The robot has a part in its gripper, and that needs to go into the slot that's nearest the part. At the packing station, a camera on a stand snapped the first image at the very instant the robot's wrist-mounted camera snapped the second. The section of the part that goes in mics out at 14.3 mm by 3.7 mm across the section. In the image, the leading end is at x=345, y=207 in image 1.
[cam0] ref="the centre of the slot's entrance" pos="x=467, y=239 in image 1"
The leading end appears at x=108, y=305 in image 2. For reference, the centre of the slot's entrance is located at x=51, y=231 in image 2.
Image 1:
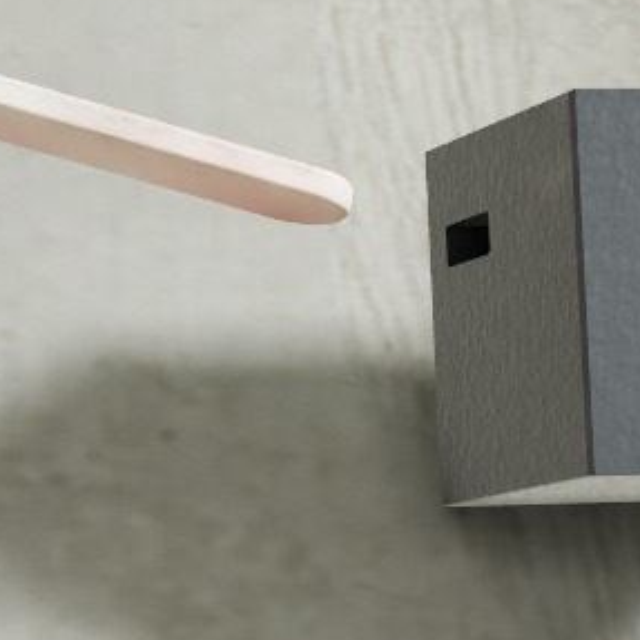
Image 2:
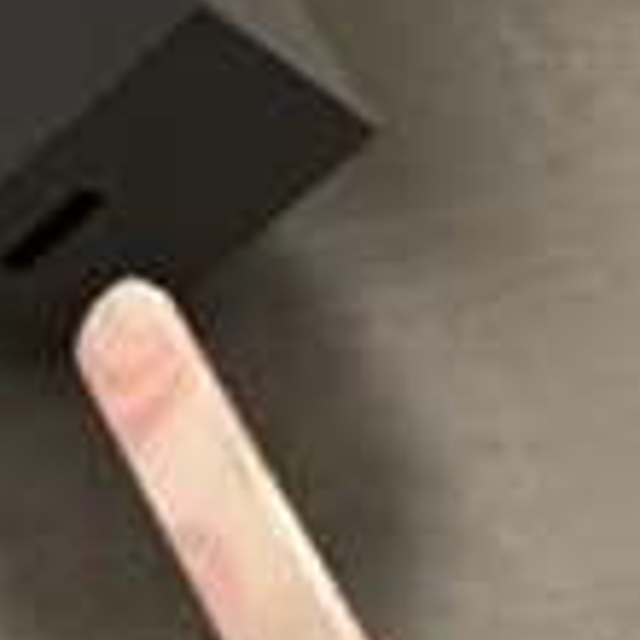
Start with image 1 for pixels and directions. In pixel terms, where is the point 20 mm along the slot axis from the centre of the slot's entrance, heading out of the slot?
x=314, y=240

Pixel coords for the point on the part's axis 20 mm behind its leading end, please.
x=196, y=165

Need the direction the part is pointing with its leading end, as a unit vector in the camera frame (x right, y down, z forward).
[0.89, 0.25, 0.38]

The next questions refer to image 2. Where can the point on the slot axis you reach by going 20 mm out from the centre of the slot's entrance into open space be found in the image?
x=117, y=346

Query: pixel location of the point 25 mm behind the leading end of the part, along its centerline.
x=176, y=429

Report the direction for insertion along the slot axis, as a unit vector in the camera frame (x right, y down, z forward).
[-0.51, -0.79, 0.33]

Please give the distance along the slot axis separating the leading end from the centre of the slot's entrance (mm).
16.9

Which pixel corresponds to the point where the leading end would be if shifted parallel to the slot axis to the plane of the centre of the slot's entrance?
x=52, y=207

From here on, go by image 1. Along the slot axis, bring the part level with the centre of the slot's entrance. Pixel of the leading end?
x=475, y=207

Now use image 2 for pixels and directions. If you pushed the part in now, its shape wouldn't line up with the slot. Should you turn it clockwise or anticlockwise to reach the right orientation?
Turn it clockwise.

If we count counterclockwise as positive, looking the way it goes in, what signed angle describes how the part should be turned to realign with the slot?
-5°

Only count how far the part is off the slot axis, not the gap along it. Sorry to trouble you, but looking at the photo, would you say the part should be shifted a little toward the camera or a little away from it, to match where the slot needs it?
away

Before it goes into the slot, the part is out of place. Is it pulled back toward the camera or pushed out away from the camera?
Pulled back

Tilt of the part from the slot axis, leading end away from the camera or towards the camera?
Away

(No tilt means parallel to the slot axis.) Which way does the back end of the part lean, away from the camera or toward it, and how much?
Toward the camera, 16 degrees.

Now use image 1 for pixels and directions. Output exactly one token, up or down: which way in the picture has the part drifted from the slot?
up

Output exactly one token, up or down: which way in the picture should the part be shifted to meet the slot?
down
